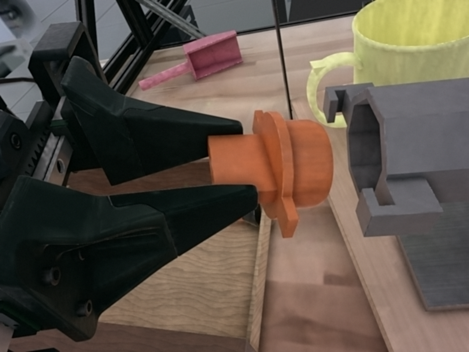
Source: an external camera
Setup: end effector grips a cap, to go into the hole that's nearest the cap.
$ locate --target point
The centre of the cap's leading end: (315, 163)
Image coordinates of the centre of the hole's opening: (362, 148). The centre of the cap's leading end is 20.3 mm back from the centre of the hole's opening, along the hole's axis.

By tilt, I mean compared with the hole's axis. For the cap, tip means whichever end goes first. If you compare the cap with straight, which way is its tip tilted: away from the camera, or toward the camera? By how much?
Away from the camera, 13 degrees
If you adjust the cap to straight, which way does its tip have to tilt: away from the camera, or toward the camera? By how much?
Toward the camera, 13 degrees
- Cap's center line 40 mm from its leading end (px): (225, 168)
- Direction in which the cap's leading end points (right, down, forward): [0.99, -0.06, 0.14]
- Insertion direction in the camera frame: [0.99, -0.08, -0.08]
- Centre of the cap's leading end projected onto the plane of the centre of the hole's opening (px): (362, 159)
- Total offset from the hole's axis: 4.8 mm
